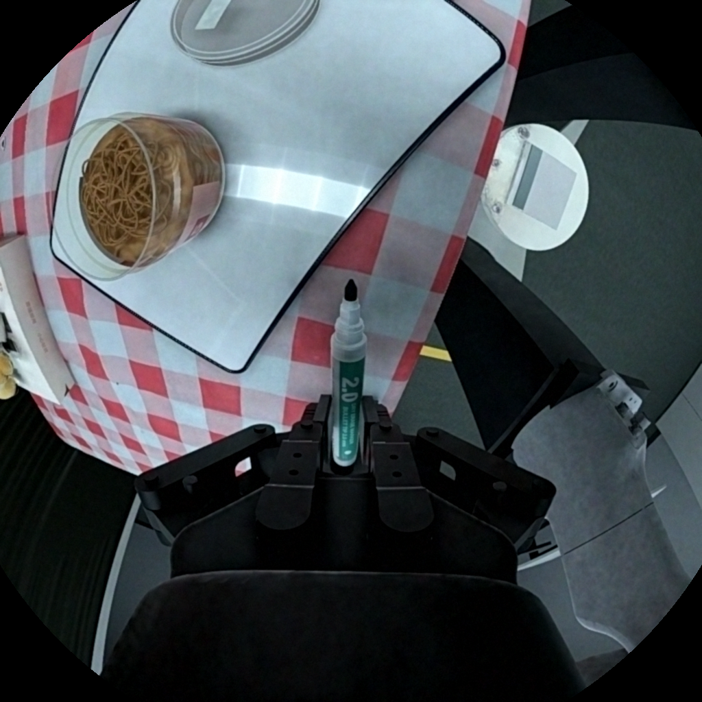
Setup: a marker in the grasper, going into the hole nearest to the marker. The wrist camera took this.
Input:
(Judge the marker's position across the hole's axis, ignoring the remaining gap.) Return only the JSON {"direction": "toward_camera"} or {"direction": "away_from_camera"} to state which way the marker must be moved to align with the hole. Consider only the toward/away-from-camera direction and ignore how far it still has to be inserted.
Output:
{"direction": "toward_camera"}
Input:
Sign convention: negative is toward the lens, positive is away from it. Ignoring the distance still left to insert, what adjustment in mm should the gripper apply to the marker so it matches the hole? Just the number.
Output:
-5
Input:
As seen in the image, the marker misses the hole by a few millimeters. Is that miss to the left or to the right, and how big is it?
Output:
To the right, 2 mm
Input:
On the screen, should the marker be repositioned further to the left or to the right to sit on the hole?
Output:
It should be repositioned further to the left.
